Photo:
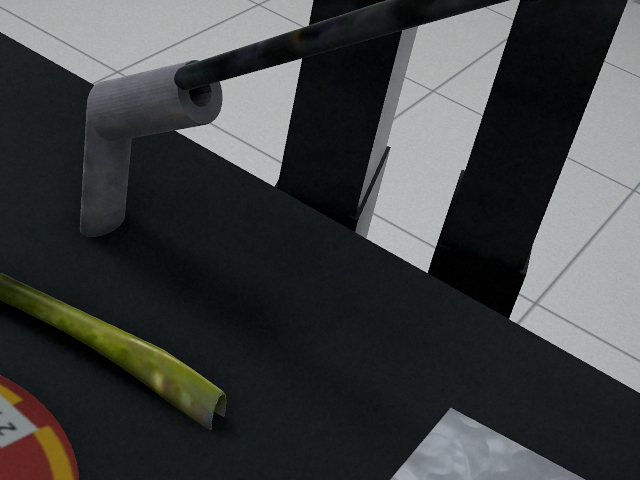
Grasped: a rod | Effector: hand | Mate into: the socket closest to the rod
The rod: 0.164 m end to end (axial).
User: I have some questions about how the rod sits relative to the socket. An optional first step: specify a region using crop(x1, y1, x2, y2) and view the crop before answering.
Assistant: crop(70, 0, 260, 190)
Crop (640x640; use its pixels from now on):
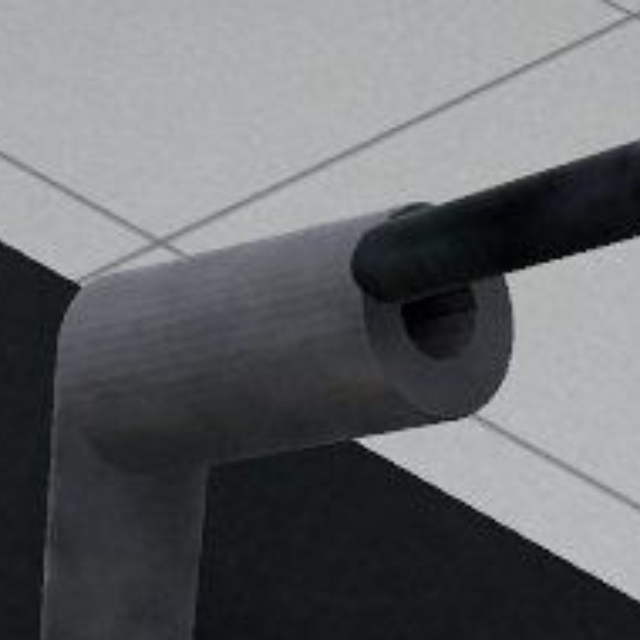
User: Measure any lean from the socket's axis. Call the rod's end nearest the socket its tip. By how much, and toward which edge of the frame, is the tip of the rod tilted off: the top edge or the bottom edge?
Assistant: 2.7° toward the bottom edge
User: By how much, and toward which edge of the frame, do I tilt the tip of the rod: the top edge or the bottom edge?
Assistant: 2.7° toward the top edge
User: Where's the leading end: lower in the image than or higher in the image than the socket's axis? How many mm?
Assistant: 4.5 mm higher
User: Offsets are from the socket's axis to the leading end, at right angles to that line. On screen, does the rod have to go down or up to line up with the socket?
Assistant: Down
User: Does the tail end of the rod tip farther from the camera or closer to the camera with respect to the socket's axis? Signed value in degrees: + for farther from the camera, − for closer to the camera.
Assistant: -6.3
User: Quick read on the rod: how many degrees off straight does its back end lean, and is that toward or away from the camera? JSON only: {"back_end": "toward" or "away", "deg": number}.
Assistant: {"back_end": "toward", "deg": 6.3}
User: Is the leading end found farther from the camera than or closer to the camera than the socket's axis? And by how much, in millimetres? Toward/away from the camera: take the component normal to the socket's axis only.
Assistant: 8.0 mm closer
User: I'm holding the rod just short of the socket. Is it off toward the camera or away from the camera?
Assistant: It's off toward the camera.
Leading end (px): (378, 267)
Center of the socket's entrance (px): (439, 311)
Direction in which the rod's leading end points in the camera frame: [-0.71, 0.08, 0.70]
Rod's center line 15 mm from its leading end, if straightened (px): (513, 237)
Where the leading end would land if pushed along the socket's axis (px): (361, 271)
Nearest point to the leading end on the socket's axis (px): (456, 307)
